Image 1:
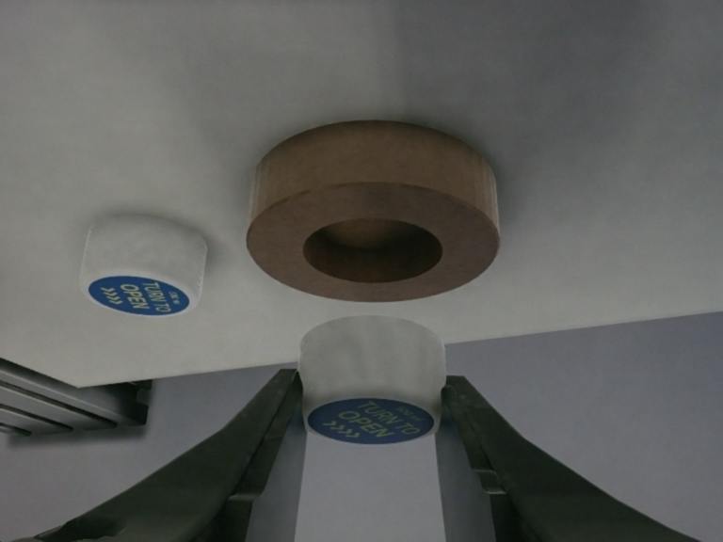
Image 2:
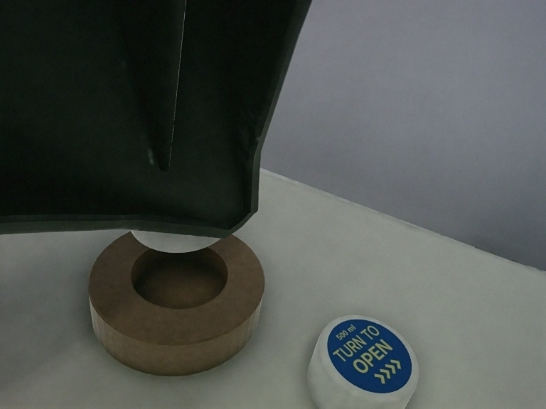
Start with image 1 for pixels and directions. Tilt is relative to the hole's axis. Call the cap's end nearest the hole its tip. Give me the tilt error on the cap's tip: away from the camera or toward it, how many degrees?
Away from the camera, 7°
